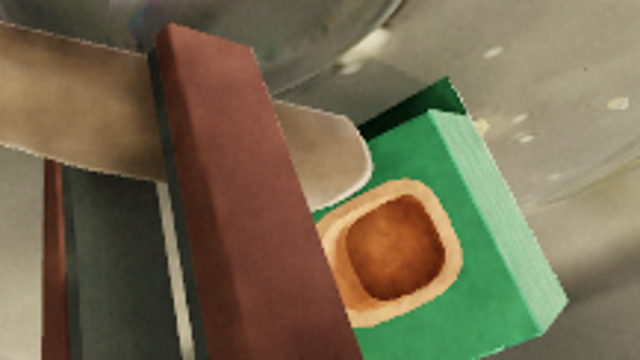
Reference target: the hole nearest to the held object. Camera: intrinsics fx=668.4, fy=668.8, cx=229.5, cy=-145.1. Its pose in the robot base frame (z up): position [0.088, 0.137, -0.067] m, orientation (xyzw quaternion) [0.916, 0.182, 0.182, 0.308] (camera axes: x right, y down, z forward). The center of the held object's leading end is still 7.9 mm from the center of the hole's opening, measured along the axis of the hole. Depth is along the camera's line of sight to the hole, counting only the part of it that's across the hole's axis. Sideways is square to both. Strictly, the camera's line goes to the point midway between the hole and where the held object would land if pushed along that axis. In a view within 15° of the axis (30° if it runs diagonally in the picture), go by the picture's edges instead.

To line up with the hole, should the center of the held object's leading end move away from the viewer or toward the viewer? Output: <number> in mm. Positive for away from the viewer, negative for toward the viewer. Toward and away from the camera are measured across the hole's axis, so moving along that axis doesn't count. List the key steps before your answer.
Leading end at [342, 171], hole at [380, 251]
Gap along the axis ≈ 7.9 mm
Pushed straight in, it lands at [355, 171]
Its miss has a component of 7.2 px away from the viewer
Scale that way ≈ 4.06 px/mm
Offset = 7.2 / 4.06 = 1.8 mm
Final answer: -1.8
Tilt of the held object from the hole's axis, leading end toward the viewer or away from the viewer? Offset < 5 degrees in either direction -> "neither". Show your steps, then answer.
Leading end at [342, 171]
50 mm back along its center line: [173, 127]
If it were straight, that would be at [227, 177]
The difference has a component of 54.8 px away from the viewer
At about 4.75 px/mm, that's 54.8 / 4.75 = 11.5 mm
Its rear end leans asin(11.5 / 50) = 13° that way, so its leading end points toward the viewer
Final answer: Toward
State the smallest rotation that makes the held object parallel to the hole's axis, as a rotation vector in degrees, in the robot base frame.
[4, 15, -10]
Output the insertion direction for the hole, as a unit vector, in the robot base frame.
[0.88, -0.42, -0.24]
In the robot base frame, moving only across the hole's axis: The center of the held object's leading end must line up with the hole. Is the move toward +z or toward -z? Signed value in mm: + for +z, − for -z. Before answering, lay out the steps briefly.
Move toward the bottom of the picture ≈ 16.9 mm, along [0.10, -0.33, 0.94]
Move away from the viewer ≈ -1.8 mm, along [-0.47, -0.85, -0.25]
z: 16.9 × 0.94 + -1.8 × -0.25 = 16.3 mm
Final answer: 16.3
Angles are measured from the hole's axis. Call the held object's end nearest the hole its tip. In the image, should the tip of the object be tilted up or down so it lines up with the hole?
up
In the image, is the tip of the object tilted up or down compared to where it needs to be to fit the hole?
down
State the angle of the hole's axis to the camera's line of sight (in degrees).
21 degrees
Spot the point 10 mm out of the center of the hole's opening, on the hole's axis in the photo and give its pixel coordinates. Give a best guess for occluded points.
[364, 257]
